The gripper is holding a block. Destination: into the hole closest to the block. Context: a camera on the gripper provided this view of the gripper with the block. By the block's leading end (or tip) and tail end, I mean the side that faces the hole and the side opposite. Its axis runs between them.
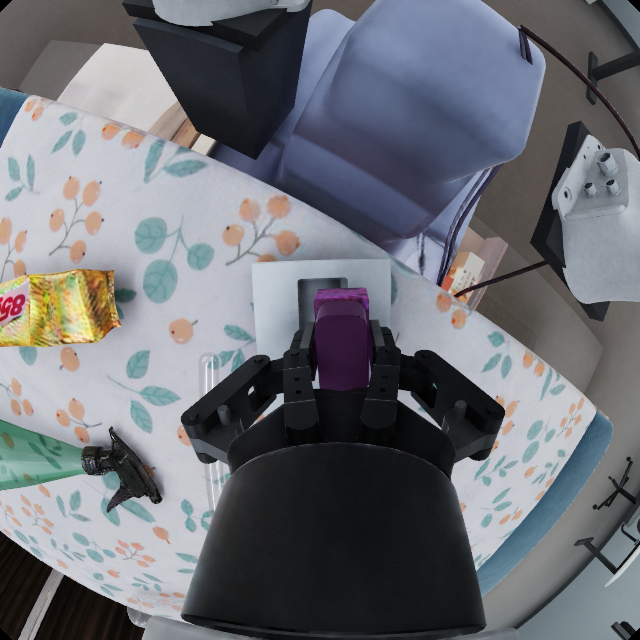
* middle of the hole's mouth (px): (324, 325)
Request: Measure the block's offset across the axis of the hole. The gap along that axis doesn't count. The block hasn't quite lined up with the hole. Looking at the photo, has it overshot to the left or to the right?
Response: It has overshot to the right.
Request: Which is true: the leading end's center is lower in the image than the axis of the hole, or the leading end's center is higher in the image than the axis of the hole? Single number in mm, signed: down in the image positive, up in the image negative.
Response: 3.5
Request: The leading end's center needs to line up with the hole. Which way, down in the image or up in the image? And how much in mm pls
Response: up, 3.5 mm
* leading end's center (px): (343, 333)
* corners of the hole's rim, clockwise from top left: (297, 279), (347, 277), (348, 367), (301, 371)
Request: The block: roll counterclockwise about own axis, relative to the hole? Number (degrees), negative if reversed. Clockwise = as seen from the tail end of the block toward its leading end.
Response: 3
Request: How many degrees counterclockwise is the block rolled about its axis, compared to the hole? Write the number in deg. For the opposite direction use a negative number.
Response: 3
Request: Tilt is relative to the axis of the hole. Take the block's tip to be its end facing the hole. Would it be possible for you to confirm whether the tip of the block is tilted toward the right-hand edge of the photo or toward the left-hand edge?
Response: It is tilted toward the right-hand edge.
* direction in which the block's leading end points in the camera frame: [0.08, -0.39, 0.92]
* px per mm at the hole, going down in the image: 1.4
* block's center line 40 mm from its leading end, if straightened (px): (359, 349)
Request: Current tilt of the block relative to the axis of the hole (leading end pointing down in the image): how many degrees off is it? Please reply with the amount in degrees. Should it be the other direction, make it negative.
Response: -12
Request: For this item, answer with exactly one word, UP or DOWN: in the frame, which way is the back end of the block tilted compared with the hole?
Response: DOWN
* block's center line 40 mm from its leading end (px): (342, 363)
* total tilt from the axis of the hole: 18°
